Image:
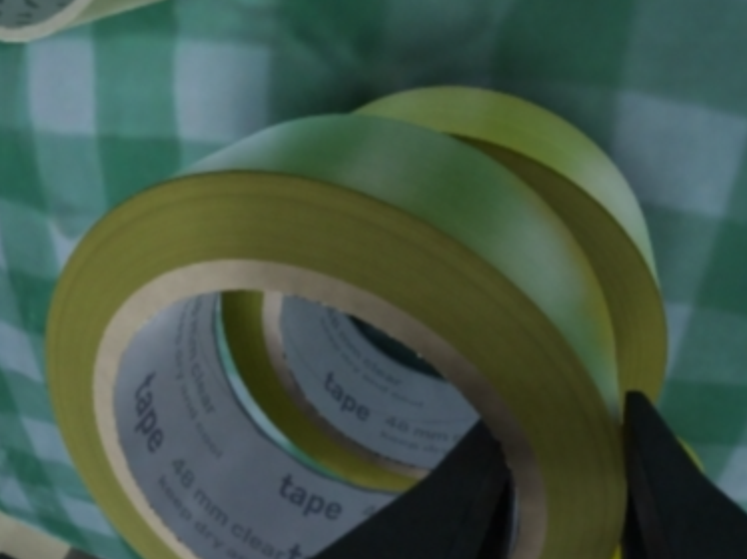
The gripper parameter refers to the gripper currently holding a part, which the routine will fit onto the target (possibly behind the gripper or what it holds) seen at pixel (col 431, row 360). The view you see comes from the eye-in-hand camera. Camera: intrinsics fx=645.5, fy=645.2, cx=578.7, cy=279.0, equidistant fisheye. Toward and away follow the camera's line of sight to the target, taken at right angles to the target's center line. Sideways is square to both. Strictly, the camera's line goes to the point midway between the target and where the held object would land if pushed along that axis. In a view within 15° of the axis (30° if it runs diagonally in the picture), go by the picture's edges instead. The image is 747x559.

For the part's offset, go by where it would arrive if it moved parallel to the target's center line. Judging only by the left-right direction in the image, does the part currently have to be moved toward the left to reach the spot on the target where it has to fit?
No
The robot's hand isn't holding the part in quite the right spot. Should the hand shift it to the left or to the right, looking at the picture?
It should shift it to the right.
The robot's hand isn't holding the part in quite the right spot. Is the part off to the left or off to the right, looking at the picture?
It's off to the left.
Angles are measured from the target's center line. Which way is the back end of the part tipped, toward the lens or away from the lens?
Toward the lens
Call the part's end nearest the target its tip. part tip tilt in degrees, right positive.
3
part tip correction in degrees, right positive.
-3
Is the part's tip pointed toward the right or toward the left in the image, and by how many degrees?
Toward the right, 3°
